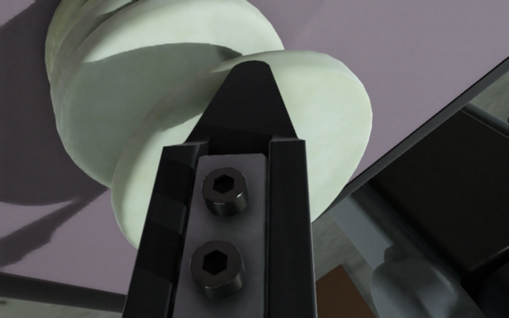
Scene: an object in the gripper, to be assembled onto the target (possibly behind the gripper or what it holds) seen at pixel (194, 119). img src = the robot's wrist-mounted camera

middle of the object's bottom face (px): [247, 164]
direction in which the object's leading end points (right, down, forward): [-0.43, -0.66, 0.62]
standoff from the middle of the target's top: 22 mm
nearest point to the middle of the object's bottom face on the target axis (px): [219, 168]
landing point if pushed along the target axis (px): [220, 117]

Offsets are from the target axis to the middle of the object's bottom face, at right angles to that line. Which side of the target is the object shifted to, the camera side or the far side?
The far side, 5 mm.

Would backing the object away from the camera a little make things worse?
Yes

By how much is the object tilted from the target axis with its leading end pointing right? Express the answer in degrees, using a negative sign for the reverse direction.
-1
